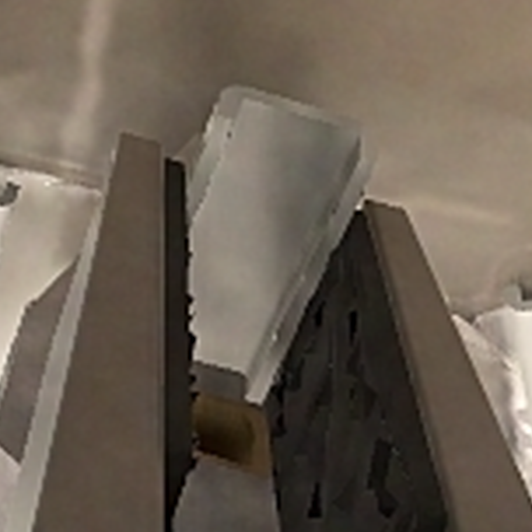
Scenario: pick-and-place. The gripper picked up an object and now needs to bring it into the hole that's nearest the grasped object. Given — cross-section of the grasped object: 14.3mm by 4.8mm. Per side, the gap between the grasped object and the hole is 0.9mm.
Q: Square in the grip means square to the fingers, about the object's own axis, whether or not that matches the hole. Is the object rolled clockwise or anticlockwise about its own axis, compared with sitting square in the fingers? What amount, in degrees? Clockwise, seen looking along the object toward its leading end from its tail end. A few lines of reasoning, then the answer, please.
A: Across its leading end, its midline runs from [118, 345] to [263, 385]
Square in the fingers, that would run from [118, 346] to [263, 384]
So it's rolled about 0°
Final answer: 0°

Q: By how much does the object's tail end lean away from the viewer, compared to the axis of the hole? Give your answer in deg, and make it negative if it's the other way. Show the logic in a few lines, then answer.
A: Leading end at [191, 365]
30 mm back along its center line: [293, 133]
If it were straight, that would be at [296, 127]
The difference has a component of 6.5 px toward the viewer
At about 6.92 px/mm, that's 6.5 / 6.92 = 0.9 mm
Its tail end leans asin(0.9 / 30) = 2° that way, so its leading end points away from the viewer
Final answer: -2

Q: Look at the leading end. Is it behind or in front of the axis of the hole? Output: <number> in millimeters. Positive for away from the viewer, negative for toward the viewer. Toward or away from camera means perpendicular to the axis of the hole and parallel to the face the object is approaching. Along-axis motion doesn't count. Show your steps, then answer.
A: Leading end at [191, 365], hole at [172, 415]
Gap along the axis ≈ 2.8 mm
Pushed straight in, it lands at [182, 385]
Its miss has a component of 30.8 px away from the viewer
Scale that way ≈ 7.78 px/mm
Offset = 30.8 / 7.78 = 4.0 mm
Final answer: 4.0

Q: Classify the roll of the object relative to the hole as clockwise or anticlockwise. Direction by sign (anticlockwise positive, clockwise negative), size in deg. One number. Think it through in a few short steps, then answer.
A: Across its leading end, its midline runs from [118, 345] to [263, 385]
Matched to the hole, that would run from [118, 343] to [263, 387]
So it's rolled about 3° anticlockwise
Final answer: 3

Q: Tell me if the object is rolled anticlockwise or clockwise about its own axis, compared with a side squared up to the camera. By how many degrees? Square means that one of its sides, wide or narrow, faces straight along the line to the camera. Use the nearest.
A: Anticlockwise, 12°

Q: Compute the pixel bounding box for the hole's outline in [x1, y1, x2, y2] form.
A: [82, 371, 254, 466]

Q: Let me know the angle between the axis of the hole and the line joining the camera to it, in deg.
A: 45°

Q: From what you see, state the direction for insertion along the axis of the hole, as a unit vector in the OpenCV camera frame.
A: [-0.34, 0.79, 0.51]

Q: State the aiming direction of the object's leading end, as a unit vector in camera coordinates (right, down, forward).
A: [-0.33, 0.78, 0.53]

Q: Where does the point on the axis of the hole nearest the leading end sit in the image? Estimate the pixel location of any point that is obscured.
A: [181, 394]
